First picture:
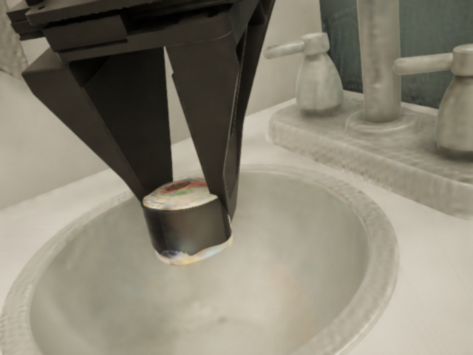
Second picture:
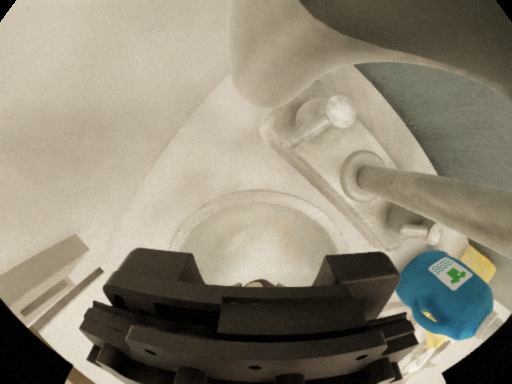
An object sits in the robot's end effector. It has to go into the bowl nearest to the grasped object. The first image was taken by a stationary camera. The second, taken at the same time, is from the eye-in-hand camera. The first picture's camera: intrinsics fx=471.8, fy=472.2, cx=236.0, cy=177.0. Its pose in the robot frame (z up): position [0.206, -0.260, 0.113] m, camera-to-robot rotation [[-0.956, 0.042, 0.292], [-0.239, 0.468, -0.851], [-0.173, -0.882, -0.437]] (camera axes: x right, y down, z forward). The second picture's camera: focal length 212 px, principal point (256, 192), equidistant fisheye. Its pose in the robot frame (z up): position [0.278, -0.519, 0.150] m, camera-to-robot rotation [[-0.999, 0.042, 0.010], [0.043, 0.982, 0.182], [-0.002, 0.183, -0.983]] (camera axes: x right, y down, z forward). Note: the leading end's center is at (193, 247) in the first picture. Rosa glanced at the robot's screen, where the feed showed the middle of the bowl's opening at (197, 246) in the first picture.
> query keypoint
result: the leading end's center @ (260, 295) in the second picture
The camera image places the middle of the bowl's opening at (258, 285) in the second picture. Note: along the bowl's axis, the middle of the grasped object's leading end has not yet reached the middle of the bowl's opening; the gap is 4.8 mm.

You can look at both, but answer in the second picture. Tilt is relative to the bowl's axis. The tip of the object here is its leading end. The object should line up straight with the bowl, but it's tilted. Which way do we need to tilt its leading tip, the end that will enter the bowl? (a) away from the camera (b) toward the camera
b
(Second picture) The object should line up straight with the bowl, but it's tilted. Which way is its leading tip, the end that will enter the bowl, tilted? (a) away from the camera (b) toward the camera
a
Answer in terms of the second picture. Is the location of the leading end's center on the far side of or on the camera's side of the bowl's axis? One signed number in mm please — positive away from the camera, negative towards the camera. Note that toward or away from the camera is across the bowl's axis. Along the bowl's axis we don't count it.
6.8
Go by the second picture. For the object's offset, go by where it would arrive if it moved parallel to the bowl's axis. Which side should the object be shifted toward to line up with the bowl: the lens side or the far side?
the lens side
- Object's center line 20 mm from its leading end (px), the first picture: (184, 201)
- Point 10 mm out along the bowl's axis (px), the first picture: (192, 227)
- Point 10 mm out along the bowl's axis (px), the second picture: (258, 292)
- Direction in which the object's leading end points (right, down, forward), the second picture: [0.02, -0.03, 1.00]
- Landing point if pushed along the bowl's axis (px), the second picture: (260, 292)
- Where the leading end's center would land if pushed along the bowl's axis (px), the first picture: (195, 256)
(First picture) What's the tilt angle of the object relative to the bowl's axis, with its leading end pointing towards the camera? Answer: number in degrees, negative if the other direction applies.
8
